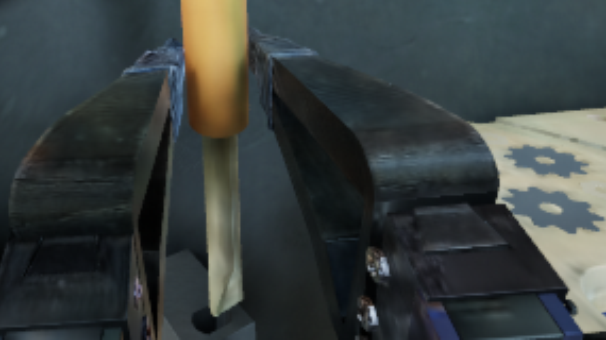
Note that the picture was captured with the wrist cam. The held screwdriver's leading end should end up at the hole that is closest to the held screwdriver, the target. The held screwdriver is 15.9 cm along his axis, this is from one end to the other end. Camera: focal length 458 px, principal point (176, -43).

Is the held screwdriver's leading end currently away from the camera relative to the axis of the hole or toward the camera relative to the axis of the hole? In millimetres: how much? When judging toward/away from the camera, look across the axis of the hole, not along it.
Toward, 4 mm
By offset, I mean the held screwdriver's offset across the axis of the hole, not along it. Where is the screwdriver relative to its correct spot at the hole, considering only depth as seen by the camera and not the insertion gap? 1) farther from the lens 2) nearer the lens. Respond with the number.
2
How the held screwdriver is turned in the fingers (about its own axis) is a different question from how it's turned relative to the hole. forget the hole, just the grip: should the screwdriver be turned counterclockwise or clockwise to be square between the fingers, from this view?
clockwise
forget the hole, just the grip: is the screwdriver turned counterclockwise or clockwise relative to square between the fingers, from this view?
counterclockwise
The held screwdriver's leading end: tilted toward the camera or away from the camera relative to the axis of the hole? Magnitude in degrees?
Away, 13°
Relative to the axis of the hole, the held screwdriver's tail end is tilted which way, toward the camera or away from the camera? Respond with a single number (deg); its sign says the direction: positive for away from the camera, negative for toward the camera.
-13
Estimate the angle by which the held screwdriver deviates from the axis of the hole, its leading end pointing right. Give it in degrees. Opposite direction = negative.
0
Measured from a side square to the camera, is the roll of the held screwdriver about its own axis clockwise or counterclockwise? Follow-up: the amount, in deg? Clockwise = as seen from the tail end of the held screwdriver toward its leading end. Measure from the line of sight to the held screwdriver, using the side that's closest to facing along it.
Counterclockwise, 33°
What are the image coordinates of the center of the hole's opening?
(212, 317)
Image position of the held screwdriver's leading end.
(226, 305)
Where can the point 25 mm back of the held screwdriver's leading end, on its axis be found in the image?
(224, 249)
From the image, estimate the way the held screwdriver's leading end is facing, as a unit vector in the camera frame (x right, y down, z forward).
[0.06, 0.97, 0.24]
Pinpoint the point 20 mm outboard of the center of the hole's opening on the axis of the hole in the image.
(209, 264)
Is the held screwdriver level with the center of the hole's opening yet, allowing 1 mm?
No
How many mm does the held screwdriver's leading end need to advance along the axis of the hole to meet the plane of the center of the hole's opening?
8 mm
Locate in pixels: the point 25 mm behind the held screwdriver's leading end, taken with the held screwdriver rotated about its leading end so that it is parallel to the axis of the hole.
(223, 237)
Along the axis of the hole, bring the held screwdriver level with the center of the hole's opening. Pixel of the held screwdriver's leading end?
(227, 327)
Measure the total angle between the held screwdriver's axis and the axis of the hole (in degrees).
13°
